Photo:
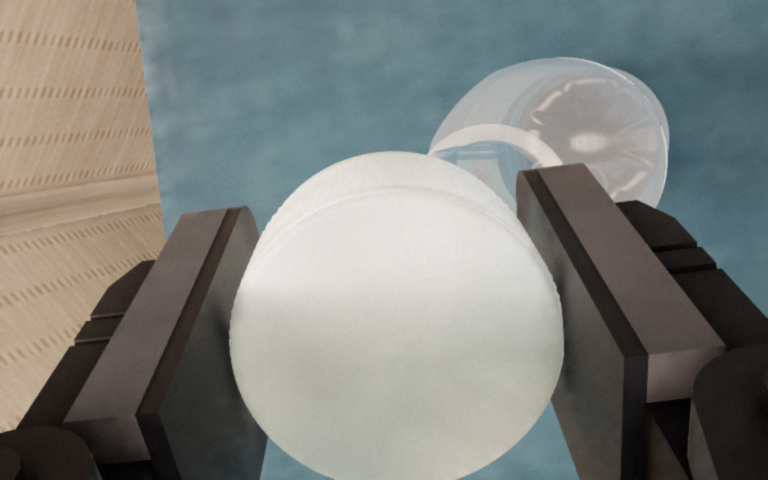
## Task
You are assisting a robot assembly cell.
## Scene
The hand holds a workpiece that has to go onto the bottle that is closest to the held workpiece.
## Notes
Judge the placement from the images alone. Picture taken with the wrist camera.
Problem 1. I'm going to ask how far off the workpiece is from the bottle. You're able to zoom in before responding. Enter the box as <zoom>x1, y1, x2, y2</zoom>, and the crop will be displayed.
<zoom>230, 10, 700, 480</zoom>
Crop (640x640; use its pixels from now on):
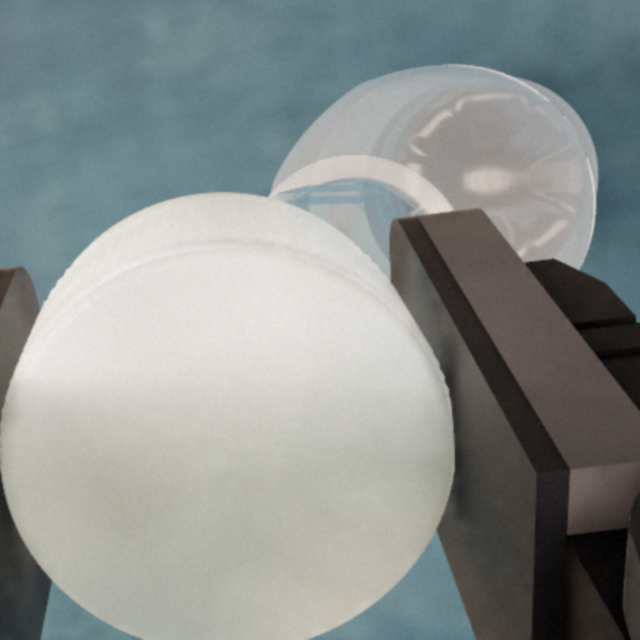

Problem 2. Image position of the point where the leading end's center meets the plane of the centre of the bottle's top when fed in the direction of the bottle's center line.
[335, 294]

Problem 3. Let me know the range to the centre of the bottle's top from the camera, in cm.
11.8 cm

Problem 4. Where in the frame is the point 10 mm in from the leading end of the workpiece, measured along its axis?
[225, 424]

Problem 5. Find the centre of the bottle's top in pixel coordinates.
[319, 292]

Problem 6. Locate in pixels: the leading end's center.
[221, 372]

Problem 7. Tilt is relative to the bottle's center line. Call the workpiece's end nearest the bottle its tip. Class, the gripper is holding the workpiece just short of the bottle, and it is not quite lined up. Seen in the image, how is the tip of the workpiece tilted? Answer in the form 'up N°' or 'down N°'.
up 7°

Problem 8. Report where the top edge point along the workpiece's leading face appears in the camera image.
[223, 191]

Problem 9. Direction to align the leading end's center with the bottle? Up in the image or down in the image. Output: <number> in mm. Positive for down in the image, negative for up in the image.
-0.1

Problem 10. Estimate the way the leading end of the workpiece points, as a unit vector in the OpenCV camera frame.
[-0.01, -0.33, 0.95]
